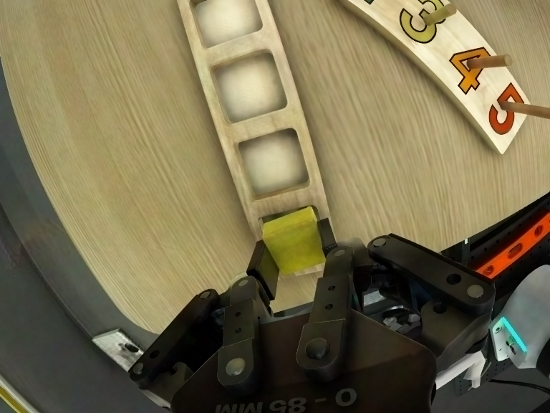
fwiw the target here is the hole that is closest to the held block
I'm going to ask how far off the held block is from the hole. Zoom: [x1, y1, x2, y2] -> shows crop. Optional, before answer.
[210, 160, 360, 310]
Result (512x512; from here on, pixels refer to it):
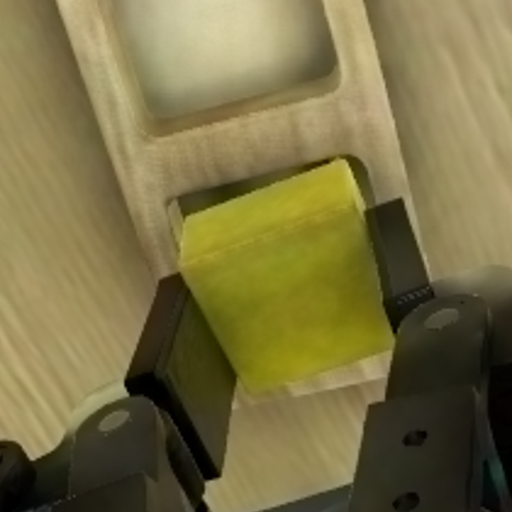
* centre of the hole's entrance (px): (287, 263)
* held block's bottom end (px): (294, 253)
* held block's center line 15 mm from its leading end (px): (297, 300)
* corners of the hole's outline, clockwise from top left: (162, 199), (364, 149), (405, 323), (217, 364)
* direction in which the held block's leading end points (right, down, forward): [0.03, -0.44, 0.90]
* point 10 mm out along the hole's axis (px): (287, 287)
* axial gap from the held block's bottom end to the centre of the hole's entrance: 9.6 mm
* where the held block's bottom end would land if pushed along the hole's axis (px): (294, 231)
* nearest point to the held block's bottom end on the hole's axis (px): (287, 286)
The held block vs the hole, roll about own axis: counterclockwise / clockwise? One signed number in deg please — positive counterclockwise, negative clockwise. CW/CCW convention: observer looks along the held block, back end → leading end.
7.6
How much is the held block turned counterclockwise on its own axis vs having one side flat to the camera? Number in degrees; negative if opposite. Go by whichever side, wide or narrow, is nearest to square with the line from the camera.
18.4
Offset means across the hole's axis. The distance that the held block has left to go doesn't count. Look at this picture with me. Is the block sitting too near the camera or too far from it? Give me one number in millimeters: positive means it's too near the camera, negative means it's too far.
+6.8 mm
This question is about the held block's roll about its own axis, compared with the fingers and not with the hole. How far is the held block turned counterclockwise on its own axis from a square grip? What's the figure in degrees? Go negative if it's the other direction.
1.2
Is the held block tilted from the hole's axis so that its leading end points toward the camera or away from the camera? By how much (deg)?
toward, 6.1°
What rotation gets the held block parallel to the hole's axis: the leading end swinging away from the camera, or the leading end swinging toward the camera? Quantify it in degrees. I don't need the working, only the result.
away, 6.1°
